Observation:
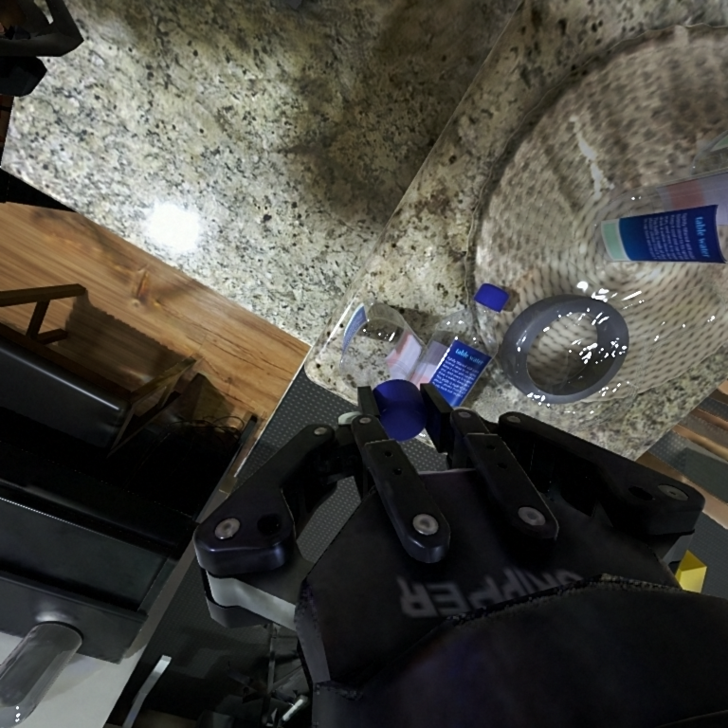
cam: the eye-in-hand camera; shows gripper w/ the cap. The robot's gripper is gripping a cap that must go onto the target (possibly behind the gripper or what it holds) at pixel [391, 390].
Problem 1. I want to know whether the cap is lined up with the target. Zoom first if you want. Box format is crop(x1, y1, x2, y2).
crop(350, 340, 450, 440)
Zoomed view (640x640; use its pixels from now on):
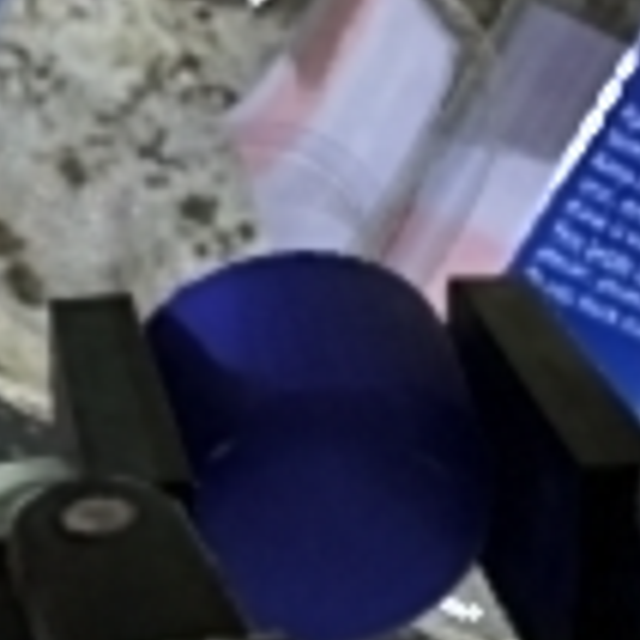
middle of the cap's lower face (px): [282, 387]
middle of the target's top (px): [265, 325]
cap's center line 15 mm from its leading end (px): [315, 504]
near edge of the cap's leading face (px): [245, 255]
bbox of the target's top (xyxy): [136, 204, 395, 442]
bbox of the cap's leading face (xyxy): [111, 247, 450, 513]
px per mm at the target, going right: 10.3
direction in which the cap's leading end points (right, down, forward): [-0.10, -0.55, 0.83]
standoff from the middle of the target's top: 12.3 mm
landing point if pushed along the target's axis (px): [265, 328]

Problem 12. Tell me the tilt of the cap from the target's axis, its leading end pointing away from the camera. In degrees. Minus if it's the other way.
-14

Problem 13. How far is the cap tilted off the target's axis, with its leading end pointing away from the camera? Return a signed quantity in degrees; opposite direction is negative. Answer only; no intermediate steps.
-14
